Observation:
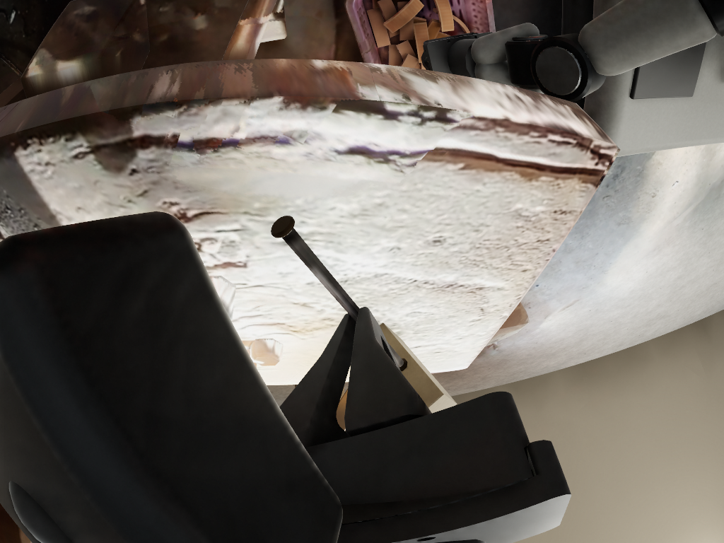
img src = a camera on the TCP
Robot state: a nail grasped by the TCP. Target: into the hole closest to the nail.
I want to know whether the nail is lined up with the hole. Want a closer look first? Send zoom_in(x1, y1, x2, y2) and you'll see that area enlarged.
zoom_in(370, 310, 470, 410)
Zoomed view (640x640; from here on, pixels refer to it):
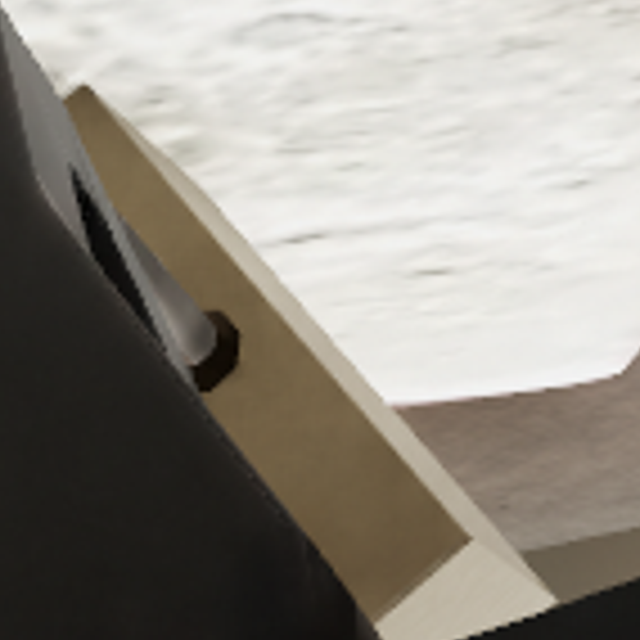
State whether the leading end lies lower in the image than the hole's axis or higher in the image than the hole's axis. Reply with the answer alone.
lower
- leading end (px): (190, 341)
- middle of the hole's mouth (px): (198, 350)
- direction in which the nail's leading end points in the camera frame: [0.40, 0.56, 0.72]
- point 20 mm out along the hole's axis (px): (114, 288)
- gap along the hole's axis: 15.4 mm
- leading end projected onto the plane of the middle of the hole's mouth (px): (251, 386)
